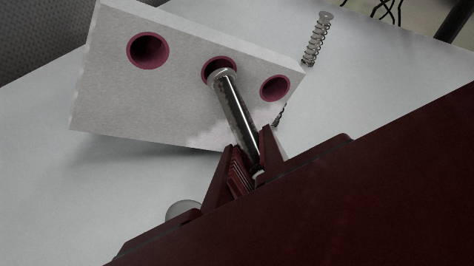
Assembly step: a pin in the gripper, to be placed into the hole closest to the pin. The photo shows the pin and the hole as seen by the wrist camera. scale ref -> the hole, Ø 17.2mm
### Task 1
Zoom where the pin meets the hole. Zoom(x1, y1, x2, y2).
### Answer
zoom(140, 40, 310, 210)
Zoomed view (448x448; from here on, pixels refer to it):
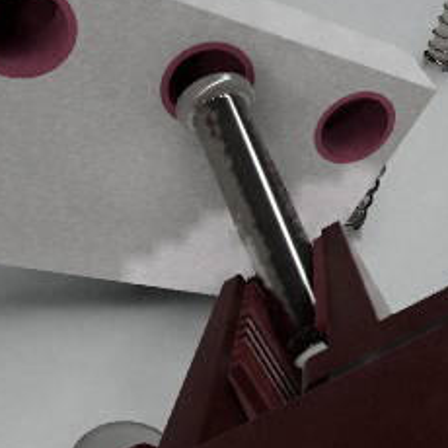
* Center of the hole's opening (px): [207, 85]
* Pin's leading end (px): [212, 98]
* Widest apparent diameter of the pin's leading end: 80 px
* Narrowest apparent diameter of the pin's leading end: 48 px
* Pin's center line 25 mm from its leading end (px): [255, 195]
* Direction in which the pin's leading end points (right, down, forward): [-0.35, -0.83, 0.44]
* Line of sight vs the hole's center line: 36°
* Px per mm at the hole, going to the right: 4.7
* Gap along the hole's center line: 5.0 mm
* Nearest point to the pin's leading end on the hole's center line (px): [214, 98]
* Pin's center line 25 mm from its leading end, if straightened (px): [247, 172]
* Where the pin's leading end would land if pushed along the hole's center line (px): [206, 85]

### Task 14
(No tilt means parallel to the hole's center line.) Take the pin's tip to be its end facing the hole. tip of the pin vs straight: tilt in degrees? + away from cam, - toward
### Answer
-16°

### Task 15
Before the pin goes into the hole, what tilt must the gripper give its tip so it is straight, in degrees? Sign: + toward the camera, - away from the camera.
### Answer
-16°
